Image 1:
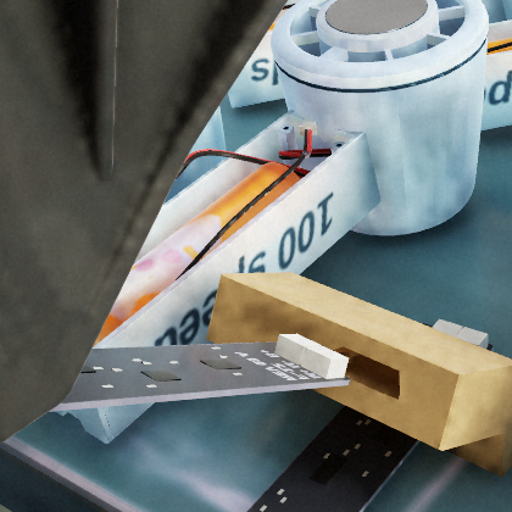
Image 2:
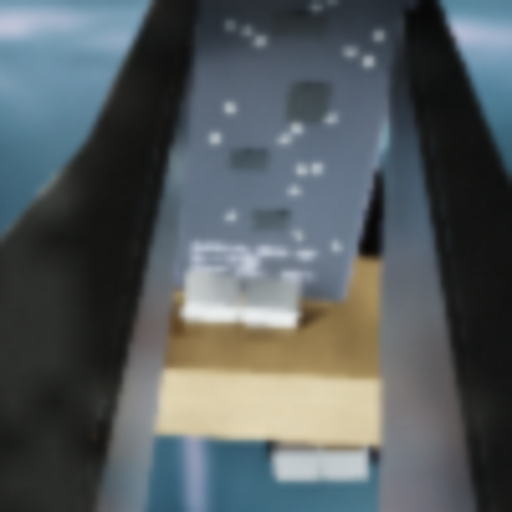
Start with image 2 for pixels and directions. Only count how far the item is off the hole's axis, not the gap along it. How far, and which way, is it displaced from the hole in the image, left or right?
2 mm right

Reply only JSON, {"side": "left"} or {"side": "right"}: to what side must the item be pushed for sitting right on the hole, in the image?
{"side": "left"}

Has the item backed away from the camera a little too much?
No

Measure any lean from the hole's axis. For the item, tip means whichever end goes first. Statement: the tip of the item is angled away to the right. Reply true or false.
false

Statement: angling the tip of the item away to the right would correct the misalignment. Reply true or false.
true

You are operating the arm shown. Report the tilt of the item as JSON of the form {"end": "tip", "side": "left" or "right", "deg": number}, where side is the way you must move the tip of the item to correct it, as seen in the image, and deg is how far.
{"end": "tip", "side": "right", "deg": 4}
